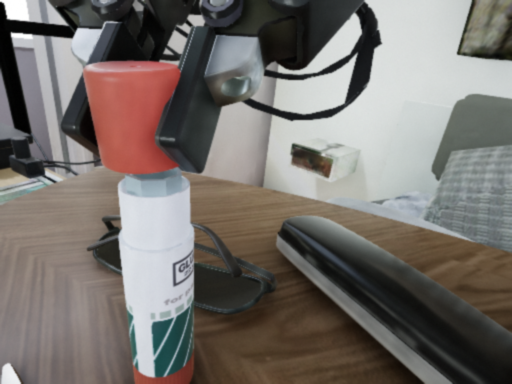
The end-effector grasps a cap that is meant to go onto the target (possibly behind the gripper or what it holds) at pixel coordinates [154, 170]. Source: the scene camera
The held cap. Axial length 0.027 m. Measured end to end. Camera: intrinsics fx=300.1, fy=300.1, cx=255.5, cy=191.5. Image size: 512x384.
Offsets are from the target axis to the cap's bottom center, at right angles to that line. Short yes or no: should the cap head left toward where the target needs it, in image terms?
No

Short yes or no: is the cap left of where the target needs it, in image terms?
Yes

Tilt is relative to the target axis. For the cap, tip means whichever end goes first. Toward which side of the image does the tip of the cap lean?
Right

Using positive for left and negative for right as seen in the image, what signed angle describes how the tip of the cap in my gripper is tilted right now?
-3.8°

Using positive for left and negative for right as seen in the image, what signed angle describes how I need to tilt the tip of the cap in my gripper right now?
3.8°

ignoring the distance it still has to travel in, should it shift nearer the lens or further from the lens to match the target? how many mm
further from the lens, 4 mm

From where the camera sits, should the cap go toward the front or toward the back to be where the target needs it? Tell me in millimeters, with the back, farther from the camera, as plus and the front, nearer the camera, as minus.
+4 mm

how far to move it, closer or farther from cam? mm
farther, 4 mm

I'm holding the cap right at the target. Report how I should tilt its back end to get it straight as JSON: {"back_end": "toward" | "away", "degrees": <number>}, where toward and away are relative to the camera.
{"back_end": "away", "degrees": 4.3}
